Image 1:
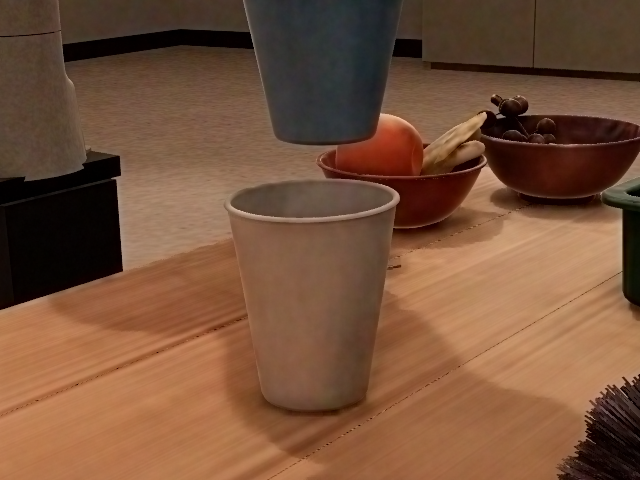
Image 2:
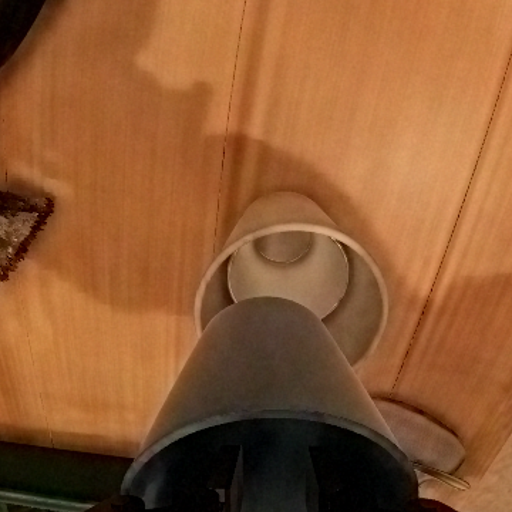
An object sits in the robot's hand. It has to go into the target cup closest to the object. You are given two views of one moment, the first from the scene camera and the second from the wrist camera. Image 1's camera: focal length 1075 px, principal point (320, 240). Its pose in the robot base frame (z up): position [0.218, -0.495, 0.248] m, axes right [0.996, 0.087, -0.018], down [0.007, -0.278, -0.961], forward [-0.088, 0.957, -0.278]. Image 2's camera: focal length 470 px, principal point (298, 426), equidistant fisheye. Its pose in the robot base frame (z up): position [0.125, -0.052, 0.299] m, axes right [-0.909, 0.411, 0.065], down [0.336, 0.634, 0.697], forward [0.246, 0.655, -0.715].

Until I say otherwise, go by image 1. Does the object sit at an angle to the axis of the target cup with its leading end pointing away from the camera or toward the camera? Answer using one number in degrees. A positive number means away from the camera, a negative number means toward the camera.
-1
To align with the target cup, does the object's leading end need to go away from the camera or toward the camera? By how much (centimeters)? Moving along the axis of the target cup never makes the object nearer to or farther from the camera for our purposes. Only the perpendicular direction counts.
1.22 cm away
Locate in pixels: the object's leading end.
(325, 137)
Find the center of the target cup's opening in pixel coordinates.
(312, 197)
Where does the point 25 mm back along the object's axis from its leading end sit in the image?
(324, 88)
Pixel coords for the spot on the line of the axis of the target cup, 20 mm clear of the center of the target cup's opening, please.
(311, 160)
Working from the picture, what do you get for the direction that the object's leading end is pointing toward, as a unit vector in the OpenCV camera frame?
[0.02, 0.96, 0.27]
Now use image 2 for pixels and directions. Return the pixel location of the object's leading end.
(265, 350)
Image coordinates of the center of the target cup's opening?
(292, 319)
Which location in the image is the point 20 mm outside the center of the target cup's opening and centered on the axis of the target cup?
(294, 343)
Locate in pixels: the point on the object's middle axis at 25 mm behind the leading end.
(266, 391)
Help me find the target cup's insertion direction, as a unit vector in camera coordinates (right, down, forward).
[-0.06, -0.70, 0.71]
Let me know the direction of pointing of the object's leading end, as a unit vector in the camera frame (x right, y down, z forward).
[-0.07, -0.70, 0.71]
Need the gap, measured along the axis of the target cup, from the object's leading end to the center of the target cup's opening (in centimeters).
3.44
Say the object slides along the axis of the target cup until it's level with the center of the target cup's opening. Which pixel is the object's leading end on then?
(264, 307)
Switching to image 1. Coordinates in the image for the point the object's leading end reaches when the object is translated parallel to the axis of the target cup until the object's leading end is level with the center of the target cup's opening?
(326, 203)
